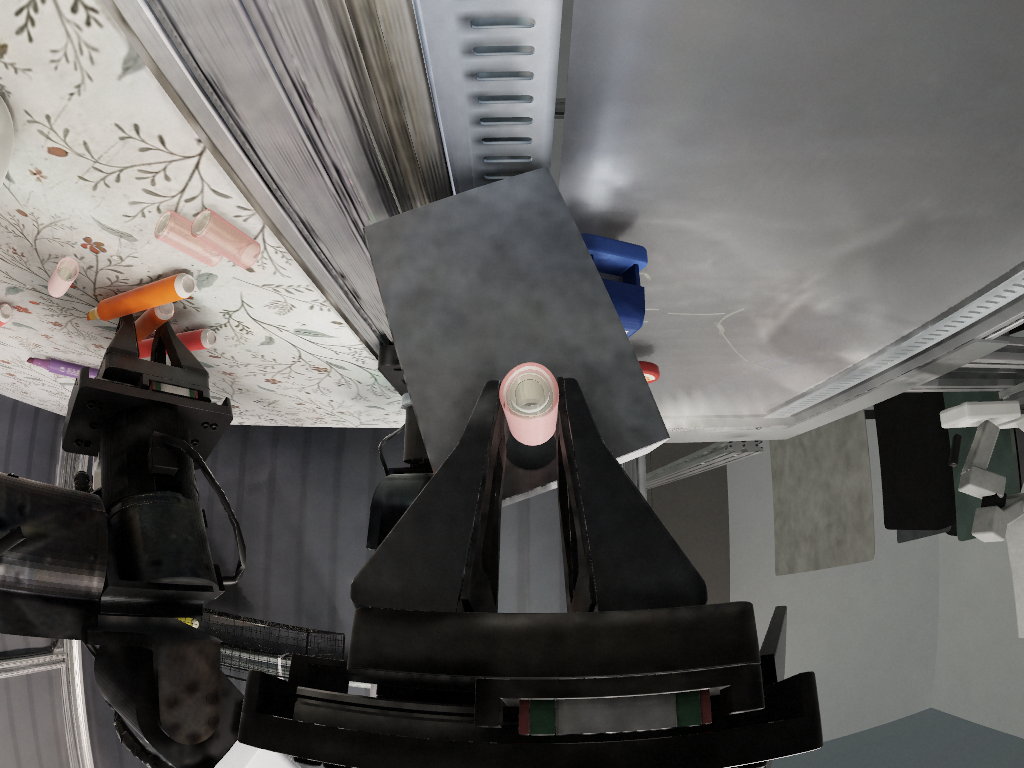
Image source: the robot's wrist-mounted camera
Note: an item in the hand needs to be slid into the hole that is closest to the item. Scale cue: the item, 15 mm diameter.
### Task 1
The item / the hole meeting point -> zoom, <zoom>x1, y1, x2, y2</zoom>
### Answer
<zoom>460, 310, 630, 480</zoom>
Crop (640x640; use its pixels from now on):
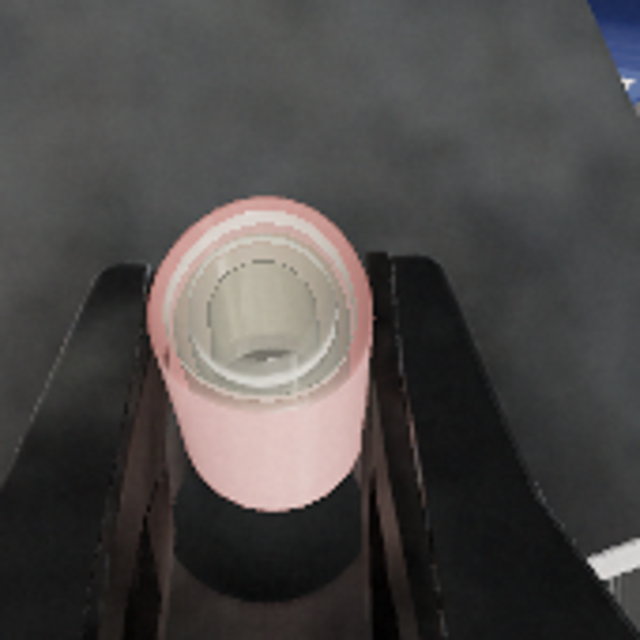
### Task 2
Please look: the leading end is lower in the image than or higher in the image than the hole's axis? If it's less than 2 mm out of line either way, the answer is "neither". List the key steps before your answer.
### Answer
Leading end at (273, 420), hole at (266, 491)
Gap along the axis ≈ 1.6 mm
Pushed straight in, it lands at (274, 424)
Its miss has a component of 66.8 px up in the image
Scale that way ≈ 11.93 px/mm
Offset = 66.8 / 11.93 = 5.6 mm
Answer: higher
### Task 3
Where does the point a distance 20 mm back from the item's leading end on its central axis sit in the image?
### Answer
(267, 361)
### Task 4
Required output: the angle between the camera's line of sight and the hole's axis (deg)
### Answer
9
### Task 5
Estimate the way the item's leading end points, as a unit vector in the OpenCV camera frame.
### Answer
[0.06, 0.28, 0.96]
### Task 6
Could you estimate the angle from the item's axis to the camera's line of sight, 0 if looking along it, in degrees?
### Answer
13
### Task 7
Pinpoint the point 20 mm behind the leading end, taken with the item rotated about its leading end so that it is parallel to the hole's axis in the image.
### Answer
(270, 367)
